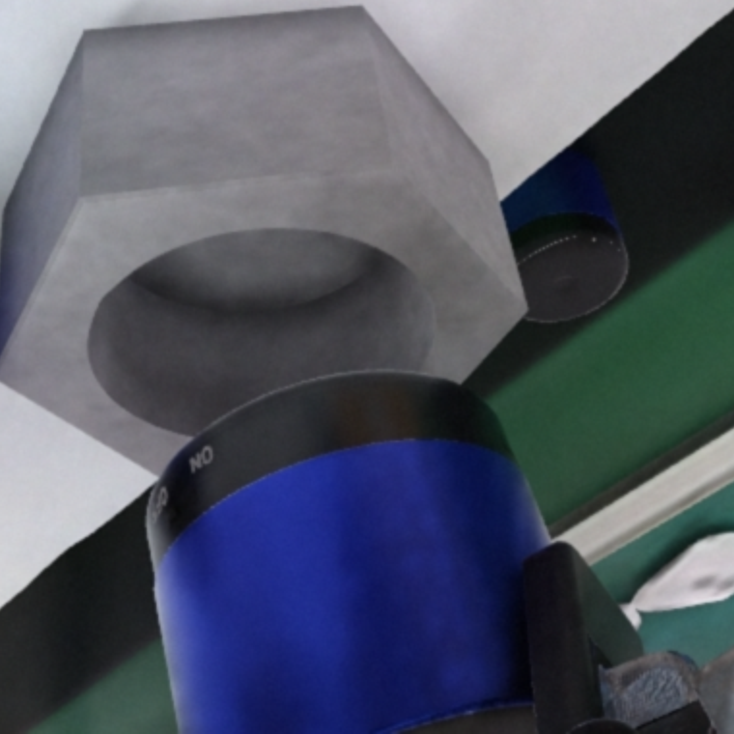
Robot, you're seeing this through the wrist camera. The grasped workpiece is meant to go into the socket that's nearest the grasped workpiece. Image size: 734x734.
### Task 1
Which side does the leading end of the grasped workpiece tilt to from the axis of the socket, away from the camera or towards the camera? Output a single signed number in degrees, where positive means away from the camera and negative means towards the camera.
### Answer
-1
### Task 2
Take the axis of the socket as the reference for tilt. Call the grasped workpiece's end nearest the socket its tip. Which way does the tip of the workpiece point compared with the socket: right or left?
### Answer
Left
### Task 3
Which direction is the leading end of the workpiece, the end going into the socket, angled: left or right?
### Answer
left
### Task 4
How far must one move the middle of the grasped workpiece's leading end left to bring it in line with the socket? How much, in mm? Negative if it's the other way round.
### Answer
+7.6
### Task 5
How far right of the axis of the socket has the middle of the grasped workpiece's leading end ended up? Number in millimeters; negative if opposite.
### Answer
+7.6
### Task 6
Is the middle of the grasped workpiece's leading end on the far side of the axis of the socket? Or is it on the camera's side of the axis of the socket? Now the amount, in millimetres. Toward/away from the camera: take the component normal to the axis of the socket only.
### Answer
camera's side, 0.4 mm
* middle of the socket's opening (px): (264, 345)
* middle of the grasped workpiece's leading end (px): (323, 464)
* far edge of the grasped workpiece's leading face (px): (328, 541)
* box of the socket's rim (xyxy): [88, 229, 435, 441]
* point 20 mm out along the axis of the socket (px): (273, 442)
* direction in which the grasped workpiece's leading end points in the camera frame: [-0.28, -0.75, 0.60]
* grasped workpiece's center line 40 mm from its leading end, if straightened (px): (352, 706)
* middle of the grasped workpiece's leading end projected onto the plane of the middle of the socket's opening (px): (308, 338)
